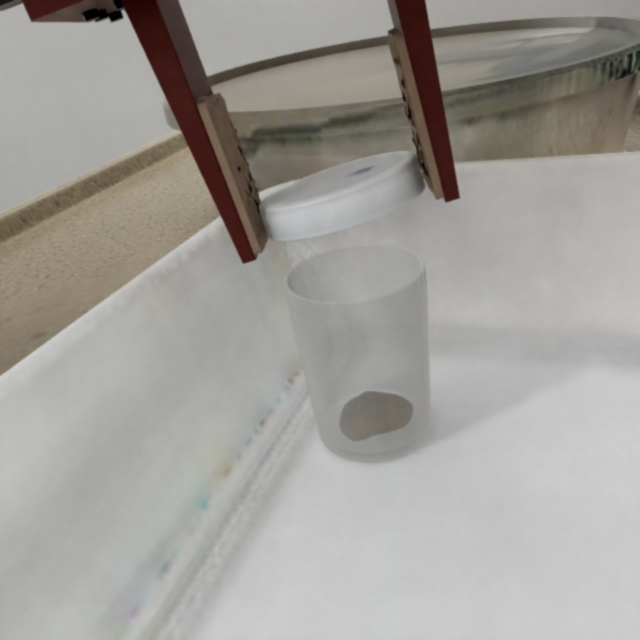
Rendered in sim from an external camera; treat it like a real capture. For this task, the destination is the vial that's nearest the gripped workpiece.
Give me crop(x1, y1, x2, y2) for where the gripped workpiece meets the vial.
crop(230, 150, 470, 390)
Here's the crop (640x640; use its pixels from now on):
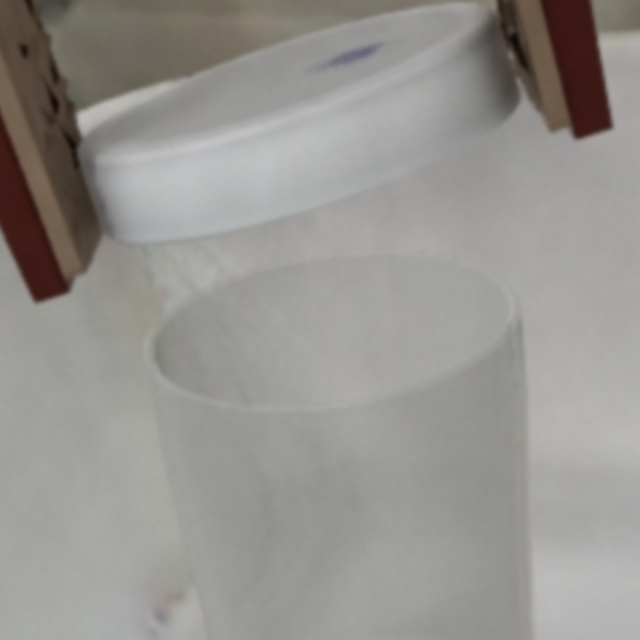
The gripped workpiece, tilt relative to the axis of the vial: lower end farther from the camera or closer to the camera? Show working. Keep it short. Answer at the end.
If it were straight, the gripped workpiece would be seen about 72° from end-on
It's seen about 78° from end-on
Its back end leans 78 - 72 = 6° farther from the camera, so its lower end points closer to the camera
Answer: closer
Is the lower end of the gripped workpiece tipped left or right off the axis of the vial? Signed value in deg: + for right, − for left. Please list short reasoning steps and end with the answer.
Lower end at (308, 161)
10 mm back along its center line: (278, 64)
If it were straight, that would be at (295, 63)
The difference has a component of 16.9 px left
At about 10.26 px/mm, that's 16.9 / 10.26 = 1.6 mm
Its back end leans asin(1.6 / 10) = 9° that way, so its lower end points right
Answer: 9
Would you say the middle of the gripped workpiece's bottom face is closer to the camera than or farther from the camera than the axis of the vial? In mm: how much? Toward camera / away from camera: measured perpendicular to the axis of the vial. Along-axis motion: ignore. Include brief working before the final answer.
Lower end at (308, 161), vial at (329, 320)
Gap along the axis ≈ 17.5 mm
Pushed straight on, it lands at (330, 320)
Its miss has a component of 0.2 px farther from the camera
Scale that way ≈ 3.83 px/mm
Offset = 0.2 / 3.83 = 0.1 mm
Answer: farther, 0.1 mm
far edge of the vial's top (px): (319, 251)
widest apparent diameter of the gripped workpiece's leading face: 439 px
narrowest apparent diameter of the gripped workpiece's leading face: 91 px
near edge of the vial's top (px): (340, 404)
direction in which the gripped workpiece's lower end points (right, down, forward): [0.31, 0.89, 0.34]
